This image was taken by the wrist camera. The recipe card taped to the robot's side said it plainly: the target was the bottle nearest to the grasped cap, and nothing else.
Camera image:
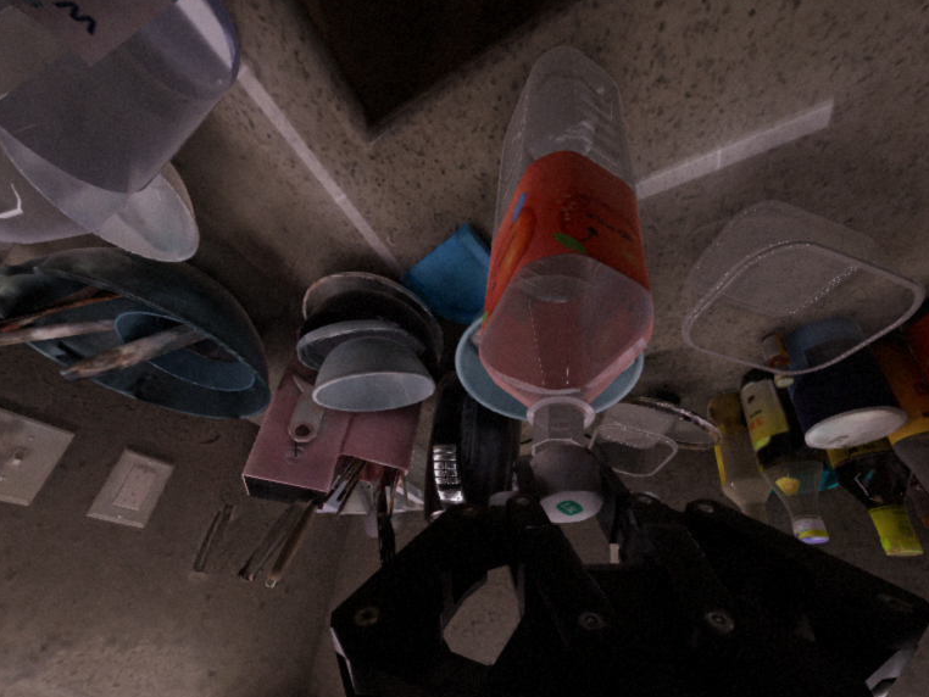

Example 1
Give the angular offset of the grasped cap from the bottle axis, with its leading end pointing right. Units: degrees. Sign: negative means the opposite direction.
-7.4
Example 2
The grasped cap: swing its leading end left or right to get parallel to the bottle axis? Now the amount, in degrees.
Right, 7.4°
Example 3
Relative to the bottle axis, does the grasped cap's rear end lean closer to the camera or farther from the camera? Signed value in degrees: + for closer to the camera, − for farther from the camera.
9.5
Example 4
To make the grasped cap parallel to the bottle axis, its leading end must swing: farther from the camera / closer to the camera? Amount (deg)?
Closer, 9.5°
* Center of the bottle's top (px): [557, 451]
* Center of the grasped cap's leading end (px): [562, 465]
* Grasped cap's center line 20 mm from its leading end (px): [569, 503]
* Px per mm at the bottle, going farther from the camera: 1.0
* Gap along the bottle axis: 7.4 mm
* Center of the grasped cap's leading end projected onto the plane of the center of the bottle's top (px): [562, 450]
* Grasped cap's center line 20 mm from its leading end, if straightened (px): [562, 507]
